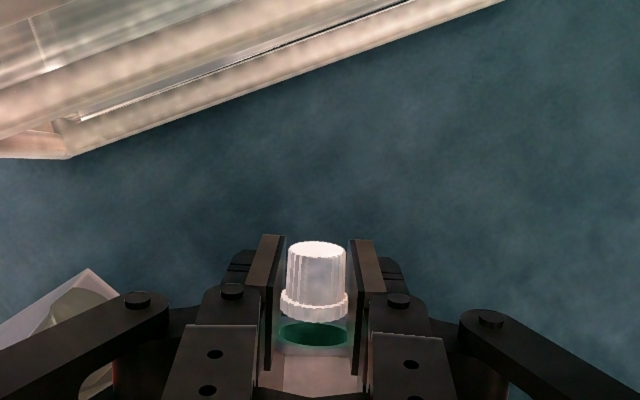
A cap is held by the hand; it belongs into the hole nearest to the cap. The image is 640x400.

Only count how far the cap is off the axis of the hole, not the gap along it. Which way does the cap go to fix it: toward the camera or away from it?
Away from the camera, 5 mm.

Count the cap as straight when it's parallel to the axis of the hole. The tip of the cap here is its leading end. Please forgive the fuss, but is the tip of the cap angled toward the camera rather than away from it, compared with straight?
No
